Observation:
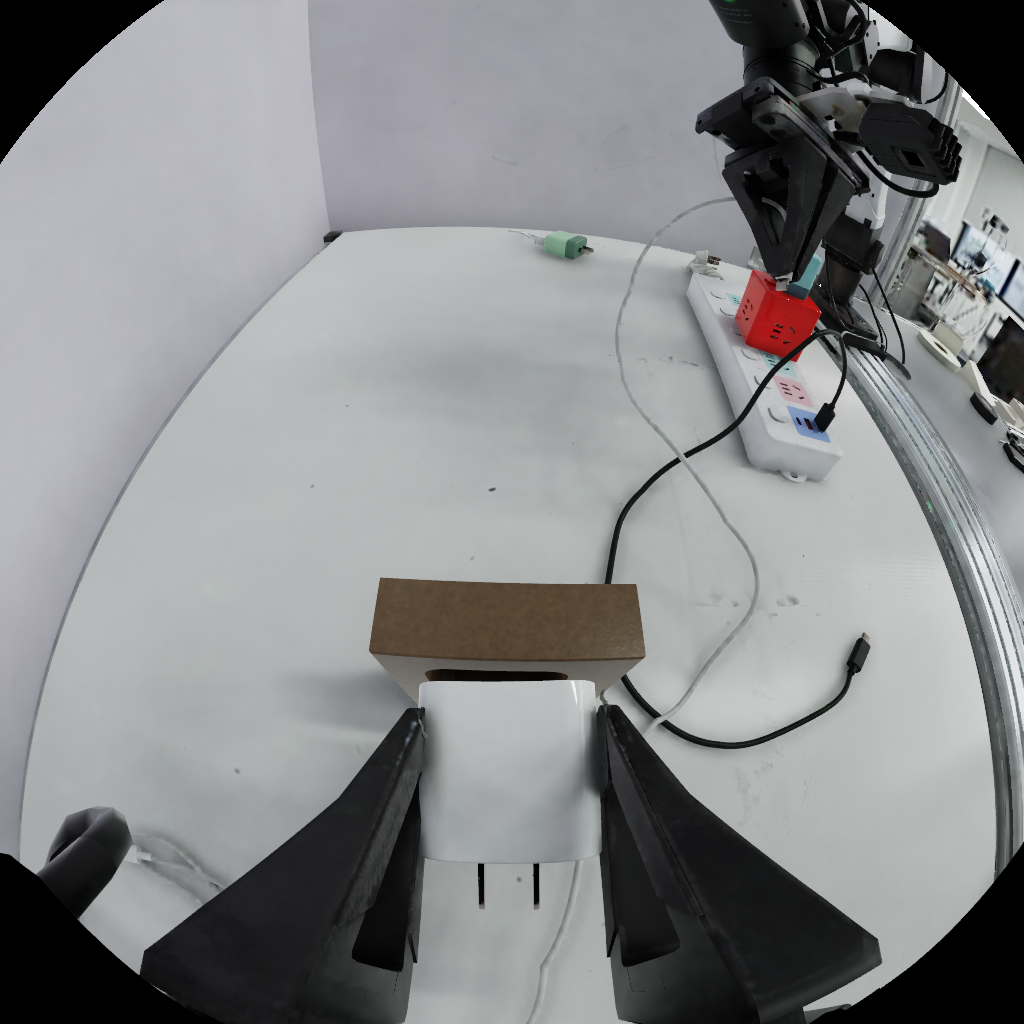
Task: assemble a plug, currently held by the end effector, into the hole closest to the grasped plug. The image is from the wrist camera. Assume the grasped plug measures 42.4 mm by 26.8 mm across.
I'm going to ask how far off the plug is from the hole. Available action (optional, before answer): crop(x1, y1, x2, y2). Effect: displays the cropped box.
crop(270, 480, 710, 920)
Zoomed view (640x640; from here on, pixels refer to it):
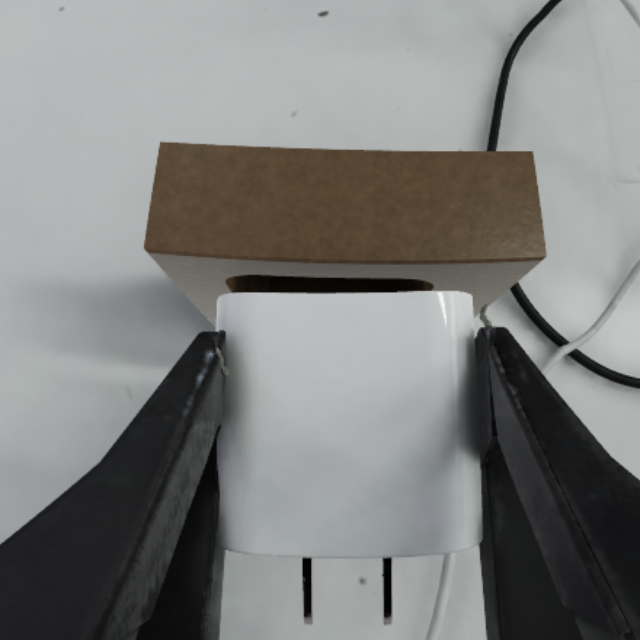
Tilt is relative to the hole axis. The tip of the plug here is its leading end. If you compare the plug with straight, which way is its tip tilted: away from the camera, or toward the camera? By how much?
Toward the camera, 3 degrees
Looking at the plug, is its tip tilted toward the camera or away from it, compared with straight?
toward
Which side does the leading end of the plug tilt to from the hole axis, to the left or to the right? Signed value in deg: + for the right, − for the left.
-1
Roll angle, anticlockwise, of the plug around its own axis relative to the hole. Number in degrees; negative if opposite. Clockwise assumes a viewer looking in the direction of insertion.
4
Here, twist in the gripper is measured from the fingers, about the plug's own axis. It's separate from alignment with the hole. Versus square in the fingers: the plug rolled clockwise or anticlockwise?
Anticlockwise
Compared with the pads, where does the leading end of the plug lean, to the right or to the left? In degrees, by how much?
0°
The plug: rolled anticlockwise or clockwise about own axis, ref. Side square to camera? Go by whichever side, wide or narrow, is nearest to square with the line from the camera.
Anticlockwise
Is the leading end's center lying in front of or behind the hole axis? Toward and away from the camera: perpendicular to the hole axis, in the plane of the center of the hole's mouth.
In front
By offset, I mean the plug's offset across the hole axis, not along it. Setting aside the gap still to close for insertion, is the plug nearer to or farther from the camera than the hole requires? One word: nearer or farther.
nearer
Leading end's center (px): (345, 305)
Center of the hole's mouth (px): (329, 292)
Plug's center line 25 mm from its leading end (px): (346, 446)
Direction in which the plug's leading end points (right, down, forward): [-0.01, -0.85, 0.53]
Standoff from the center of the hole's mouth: 8 mm
